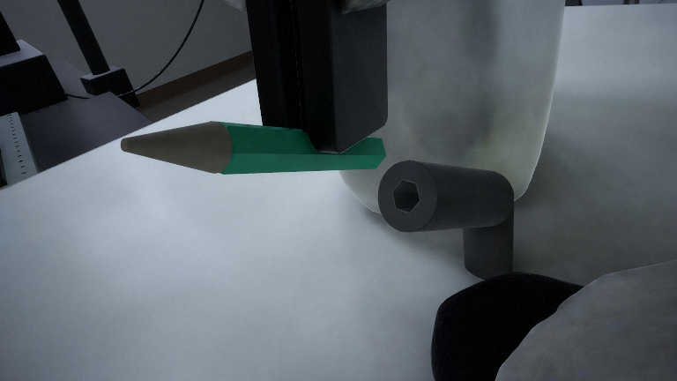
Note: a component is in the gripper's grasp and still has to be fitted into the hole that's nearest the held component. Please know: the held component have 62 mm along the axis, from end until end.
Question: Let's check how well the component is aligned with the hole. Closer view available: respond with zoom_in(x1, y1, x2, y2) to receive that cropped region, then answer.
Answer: zoom_in(240, 50, 450, 260)
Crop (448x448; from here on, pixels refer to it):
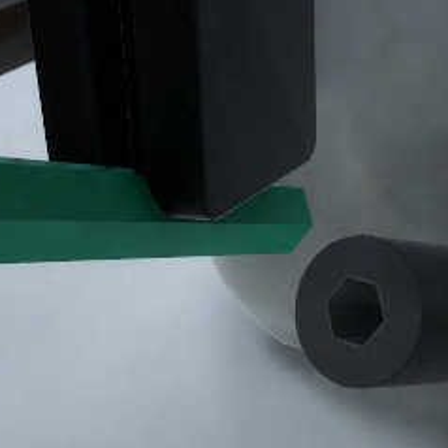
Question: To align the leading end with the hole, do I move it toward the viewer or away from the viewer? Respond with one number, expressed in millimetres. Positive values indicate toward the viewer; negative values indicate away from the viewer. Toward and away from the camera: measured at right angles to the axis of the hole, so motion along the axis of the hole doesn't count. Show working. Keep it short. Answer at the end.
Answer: Leading end at (282, 217), hole at (354, 311)
Gap along the axis ≈ 18.1 mm
Pushed straight in, it lands at (373, 229)
Its miss has a component of 11.4 px toward the viewer
Scale that way ≈ 6.62 px/mm
Offset = 11.4 / 6.62 = 1.7 mm
Final answer: -1.7
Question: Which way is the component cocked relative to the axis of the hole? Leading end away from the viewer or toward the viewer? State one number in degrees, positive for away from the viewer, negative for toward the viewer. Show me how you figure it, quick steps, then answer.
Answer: If it were straight, the component would be seen about 39° from end-on
It's seen about 29° from end-on
Its tail end leans 39 - 29 = 10° toward the viewer, so its leading end points away from the viewer
Final answer: 10
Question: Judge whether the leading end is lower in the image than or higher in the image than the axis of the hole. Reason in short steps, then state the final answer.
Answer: Leading end at (282, 217), hole at (354, 311)
Gap along the axis ≈ 18.1 mm
Pushed straight in, it lands at (373, 229)
Its miss has a component of 83.0 px toward the top of the picture
Scale that way ≈ 7.91 px/mm
Offset = 83.0 / 7.91 = 10.5 mm
Final answer: higher
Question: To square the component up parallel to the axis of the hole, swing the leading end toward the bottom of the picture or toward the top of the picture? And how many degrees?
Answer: down, 4°
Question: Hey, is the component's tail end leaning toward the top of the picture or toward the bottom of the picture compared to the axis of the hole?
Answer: down
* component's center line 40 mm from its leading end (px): (27, 209)
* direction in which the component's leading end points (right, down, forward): [0.55, -0.06, 0.83]
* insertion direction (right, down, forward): [0.69, 0.02, 0.73]
